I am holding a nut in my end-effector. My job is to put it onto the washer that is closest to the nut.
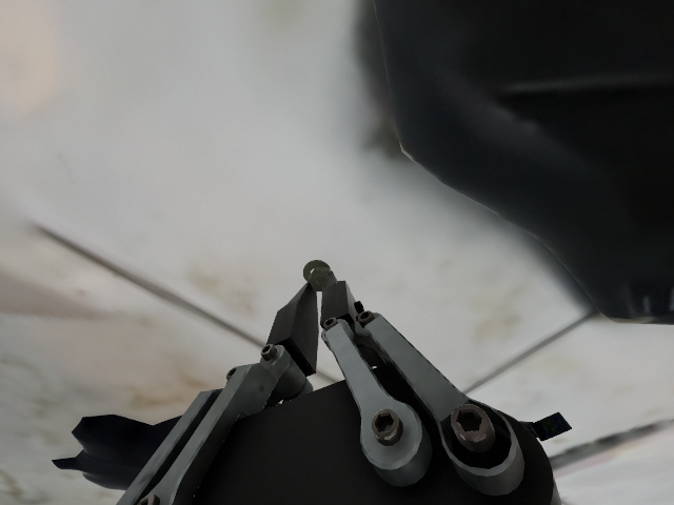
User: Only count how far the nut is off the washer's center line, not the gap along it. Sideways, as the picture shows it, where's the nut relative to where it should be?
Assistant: Too far right
